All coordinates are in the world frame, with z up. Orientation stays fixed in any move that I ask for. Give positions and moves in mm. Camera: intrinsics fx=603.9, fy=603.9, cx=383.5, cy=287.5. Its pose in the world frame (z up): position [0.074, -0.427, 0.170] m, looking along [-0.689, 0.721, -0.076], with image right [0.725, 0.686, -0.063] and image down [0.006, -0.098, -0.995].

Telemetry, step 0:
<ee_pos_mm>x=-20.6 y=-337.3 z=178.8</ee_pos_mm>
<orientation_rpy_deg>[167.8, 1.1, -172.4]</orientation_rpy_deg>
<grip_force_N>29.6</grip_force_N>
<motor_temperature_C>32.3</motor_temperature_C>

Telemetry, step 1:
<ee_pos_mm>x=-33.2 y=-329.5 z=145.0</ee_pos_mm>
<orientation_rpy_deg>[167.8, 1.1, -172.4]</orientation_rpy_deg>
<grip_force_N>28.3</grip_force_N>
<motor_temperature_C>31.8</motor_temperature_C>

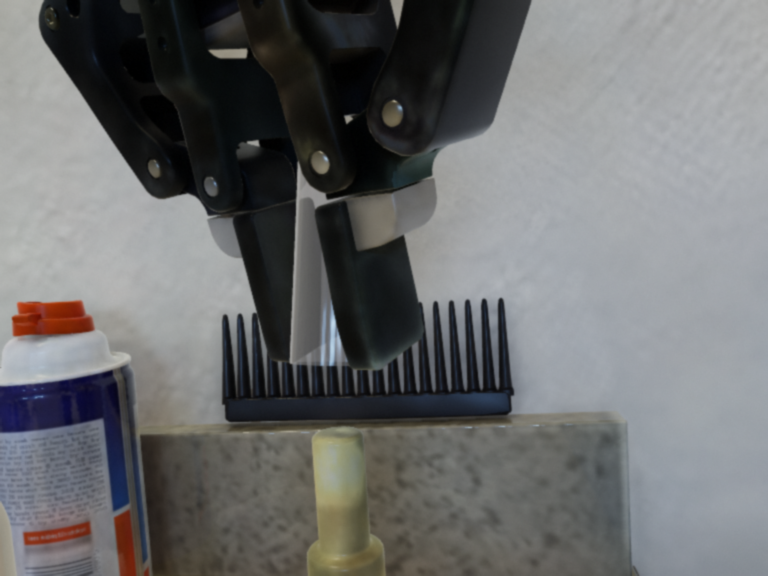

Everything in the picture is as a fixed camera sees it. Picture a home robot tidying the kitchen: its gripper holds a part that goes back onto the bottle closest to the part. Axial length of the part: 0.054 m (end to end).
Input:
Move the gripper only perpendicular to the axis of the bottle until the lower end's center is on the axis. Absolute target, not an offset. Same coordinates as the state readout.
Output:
x=-31.9 y=-331.5 z=145.0
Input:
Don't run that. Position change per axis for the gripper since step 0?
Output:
x=-12.6 y=7.8 z=-33.8
